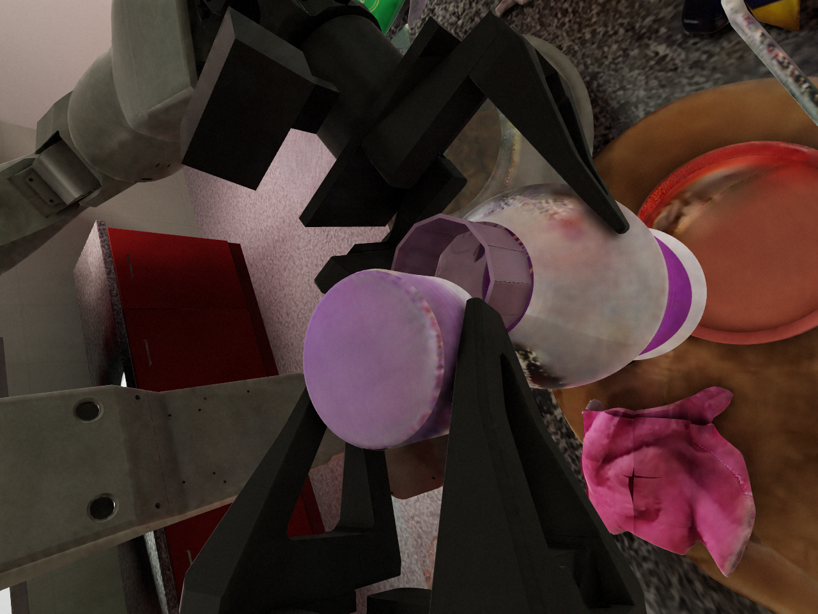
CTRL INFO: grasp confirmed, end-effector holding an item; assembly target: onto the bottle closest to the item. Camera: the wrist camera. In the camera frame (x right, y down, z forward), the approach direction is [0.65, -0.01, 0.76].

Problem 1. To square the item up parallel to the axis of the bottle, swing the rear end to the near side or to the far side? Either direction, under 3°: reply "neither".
far side

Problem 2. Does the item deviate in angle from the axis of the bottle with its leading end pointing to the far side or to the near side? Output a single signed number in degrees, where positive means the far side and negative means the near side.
8

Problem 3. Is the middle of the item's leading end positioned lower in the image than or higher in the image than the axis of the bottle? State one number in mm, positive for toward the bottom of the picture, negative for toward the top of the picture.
24.0

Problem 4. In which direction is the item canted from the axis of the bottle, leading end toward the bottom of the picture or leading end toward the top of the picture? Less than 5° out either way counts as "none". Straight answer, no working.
none

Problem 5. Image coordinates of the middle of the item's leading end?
[421, 355]

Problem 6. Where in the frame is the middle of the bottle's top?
[437, 279]

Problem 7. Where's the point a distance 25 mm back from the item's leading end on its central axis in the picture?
[371, 358]

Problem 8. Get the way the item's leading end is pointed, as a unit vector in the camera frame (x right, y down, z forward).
[0.54, 0.06, 0.84]

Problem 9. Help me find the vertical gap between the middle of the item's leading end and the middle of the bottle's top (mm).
10.3 mm

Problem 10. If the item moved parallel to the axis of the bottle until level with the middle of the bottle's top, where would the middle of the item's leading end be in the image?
[441, 352]

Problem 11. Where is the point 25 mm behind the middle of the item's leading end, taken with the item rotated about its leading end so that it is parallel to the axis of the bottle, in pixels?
[361, 363]

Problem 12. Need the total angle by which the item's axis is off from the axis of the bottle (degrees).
9°
